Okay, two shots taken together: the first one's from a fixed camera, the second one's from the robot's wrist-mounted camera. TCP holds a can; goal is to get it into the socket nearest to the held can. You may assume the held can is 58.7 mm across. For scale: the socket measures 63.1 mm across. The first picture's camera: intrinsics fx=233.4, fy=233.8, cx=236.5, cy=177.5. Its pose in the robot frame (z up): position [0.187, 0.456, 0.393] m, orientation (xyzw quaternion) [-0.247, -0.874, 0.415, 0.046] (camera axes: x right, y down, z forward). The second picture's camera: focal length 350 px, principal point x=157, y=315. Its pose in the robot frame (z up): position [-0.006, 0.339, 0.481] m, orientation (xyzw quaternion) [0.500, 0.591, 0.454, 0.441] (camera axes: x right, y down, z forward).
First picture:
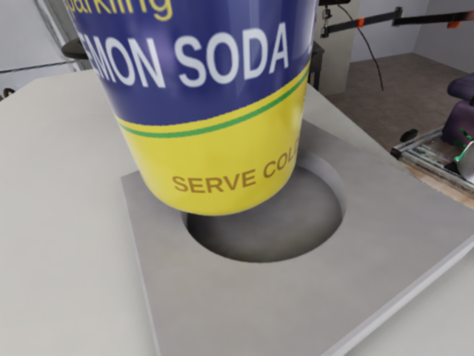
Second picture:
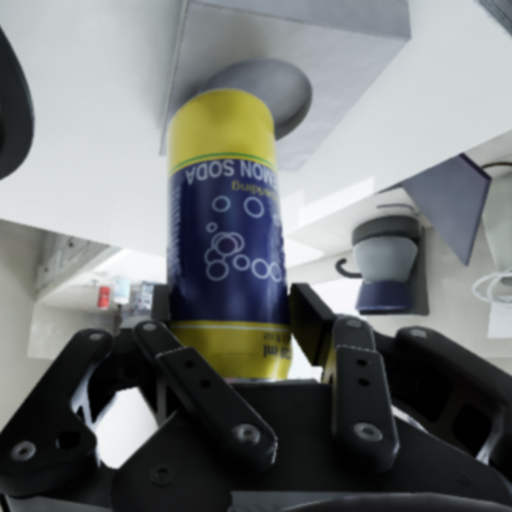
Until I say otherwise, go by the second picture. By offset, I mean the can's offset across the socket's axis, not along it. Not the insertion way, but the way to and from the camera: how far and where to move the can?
4.1 mm closer to the camera

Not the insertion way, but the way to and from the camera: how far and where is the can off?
4.1 mm too far from the camera

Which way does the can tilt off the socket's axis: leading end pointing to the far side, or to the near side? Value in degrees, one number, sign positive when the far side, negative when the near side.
2

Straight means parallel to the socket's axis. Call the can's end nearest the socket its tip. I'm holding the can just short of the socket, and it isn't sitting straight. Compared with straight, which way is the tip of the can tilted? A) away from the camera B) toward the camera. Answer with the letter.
A

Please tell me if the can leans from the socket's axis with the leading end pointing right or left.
Left

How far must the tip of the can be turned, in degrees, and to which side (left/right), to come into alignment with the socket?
4 degrees, right
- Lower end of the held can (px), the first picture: x=221, y=168
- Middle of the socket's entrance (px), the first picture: x=259, y=187
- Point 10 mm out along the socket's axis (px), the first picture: x=257, y=167
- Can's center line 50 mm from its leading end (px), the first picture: x=202, y=26
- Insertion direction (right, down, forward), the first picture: [0.12, 0.75, 0.65]
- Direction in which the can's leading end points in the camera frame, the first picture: [0.06, 0.74, 0.68]
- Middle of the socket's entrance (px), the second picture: x=249, y=110
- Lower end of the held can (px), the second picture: x=218, y=125
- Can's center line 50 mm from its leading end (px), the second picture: x=221, y=204
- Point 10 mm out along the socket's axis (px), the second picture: x=249, y=126
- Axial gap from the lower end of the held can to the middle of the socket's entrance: 4.3 mm
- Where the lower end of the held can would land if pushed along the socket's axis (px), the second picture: x=218, y=118
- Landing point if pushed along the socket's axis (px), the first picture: x=222, y=176
